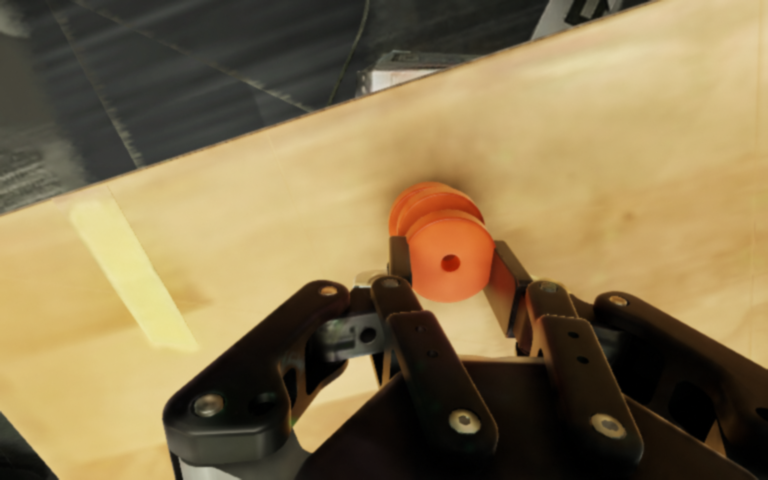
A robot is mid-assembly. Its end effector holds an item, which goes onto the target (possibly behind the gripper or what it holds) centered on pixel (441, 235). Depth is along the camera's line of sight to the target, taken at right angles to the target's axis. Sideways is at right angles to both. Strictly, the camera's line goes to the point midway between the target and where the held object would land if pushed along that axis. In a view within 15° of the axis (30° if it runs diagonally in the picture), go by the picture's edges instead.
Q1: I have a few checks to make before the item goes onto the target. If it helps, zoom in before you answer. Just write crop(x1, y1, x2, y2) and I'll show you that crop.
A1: crop(360, 150, 550, 340)
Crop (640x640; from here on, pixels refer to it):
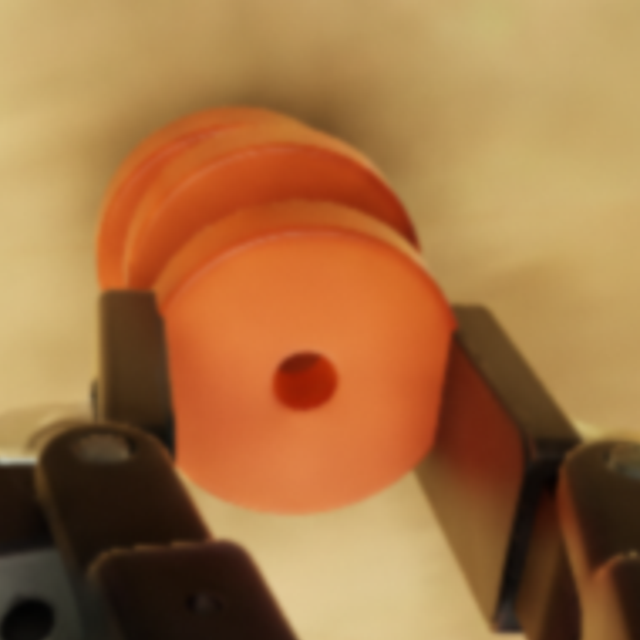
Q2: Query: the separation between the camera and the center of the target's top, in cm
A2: 17.7 cm
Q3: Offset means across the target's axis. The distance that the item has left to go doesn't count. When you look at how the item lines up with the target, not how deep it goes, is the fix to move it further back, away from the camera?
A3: No
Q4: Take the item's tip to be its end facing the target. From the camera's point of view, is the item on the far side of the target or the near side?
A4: The far side
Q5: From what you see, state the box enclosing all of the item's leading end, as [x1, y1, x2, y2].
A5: [138, 197, 443, 474]
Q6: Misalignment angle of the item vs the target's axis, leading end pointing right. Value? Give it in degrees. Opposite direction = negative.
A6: 0.5
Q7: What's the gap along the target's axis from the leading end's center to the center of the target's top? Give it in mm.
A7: 6 mm
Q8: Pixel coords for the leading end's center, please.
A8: [290, 342]
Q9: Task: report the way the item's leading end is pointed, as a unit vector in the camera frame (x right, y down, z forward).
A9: [0.00, -0.39, 0.92]
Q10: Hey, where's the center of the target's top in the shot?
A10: [275, 288]
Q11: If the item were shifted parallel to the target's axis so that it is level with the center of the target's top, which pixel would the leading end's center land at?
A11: [282, 321]
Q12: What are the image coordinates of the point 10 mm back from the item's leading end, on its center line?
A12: [302, 378]
